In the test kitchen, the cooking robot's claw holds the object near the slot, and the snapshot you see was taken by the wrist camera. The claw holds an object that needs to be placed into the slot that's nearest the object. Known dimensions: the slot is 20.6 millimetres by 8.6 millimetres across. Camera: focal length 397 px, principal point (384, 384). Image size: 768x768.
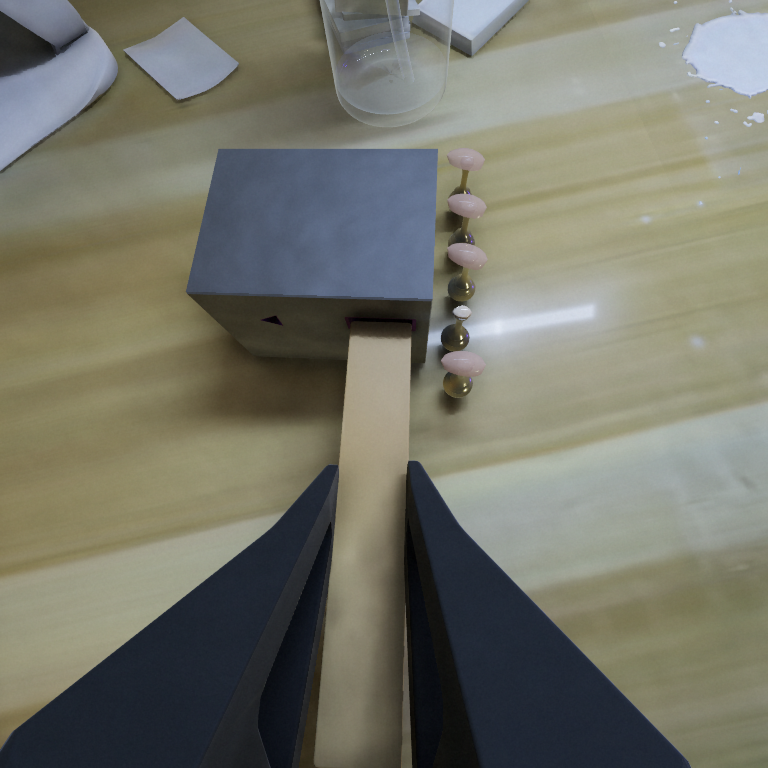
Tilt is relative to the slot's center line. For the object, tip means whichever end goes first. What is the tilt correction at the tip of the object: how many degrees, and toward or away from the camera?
5.0° toward the camera
